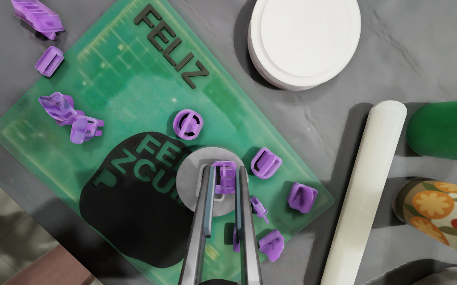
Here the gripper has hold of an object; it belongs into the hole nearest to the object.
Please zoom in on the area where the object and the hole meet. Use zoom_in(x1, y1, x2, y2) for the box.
zoom_in(170, 140, 270, 240)
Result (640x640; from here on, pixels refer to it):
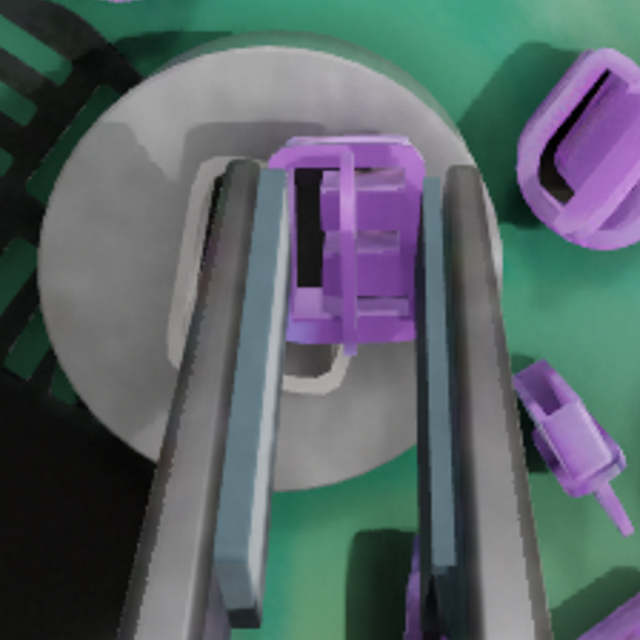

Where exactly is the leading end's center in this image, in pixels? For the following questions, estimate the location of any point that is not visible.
(351, 216)

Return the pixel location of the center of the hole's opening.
(271, 276)

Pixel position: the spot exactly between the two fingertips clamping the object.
(353, 219)

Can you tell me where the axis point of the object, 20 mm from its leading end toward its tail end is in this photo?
(348, 269)

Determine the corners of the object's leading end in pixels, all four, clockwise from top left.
(284, 137), (413, 134), (415, 294), (289, 297)

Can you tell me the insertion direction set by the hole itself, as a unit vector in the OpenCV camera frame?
[-0.02, -0.11, 0.99]

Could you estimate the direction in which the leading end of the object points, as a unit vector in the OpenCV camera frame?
[-0.01, -0.13, 0.99]

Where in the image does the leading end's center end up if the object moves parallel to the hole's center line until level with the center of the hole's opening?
(351, 208)

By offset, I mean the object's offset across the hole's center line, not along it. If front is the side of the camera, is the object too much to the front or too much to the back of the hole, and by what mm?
Too much to the front, 11.8 mm.

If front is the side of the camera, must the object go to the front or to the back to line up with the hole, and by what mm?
To the back, 11.8 mm.

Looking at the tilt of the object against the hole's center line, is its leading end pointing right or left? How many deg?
Right, 0.6°

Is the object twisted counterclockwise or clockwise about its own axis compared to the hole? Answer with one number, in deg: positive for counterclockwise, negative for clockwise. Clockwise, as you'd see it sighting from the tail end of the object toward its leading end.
11.4

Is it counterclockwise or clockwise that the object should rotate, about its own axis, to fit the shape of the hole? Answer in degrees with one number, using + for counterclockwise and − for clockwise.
-11.4

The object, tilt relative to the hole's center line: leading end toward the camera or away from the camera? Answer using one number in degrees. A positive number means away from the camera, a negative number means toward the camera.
-1.0

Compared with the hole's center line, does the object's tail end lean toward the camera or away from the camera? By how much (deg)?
Away, 1.0°

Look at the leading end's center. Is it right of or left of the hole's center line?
Right

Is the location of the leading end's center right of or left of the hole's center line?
Right

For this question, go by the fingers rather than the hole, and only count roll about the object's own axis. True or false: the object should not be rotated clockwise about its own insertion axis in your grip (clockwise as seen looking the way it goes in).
False

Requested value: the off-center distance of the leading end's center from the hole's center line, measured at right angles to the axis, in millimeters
15.7 mm
